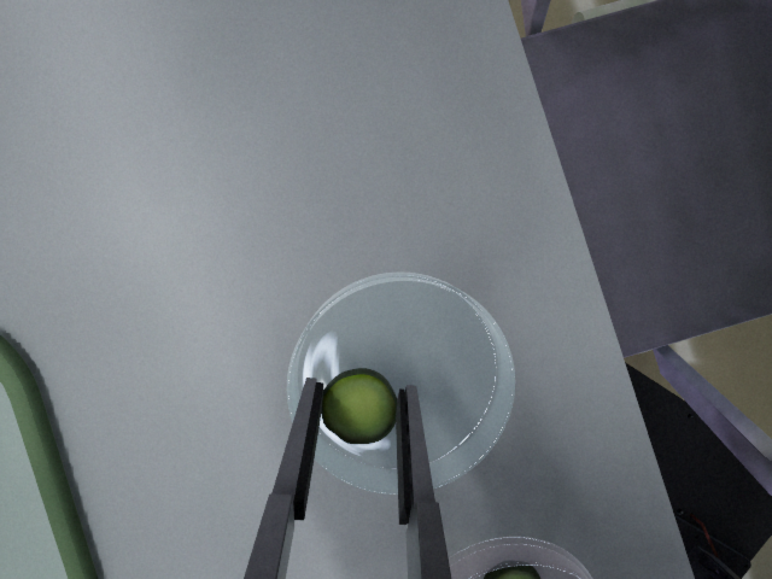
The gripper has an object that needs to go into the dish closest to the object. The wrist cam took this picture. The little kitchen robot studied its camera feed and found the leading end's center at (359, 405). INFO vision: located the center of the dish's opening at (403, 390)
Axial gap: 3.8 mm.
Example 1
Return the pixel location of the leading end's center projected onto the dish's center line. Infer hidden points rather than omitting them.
(404, 394)
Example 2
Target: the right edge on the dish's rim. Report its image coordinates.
(511, 377)
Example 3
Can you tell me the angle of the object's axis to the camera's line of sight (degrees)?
26.3°
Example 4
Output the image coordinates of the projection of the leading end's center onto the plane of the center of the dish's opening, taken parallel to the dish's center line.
(359, 401)
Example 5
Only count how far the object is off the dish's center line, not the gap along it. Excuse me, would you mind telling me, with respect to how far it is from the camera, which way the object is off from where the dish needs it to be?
Too far from the camera
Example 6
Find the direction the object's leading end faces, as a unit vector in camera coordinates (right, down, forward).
[-0.06, -0.16, 0.99]
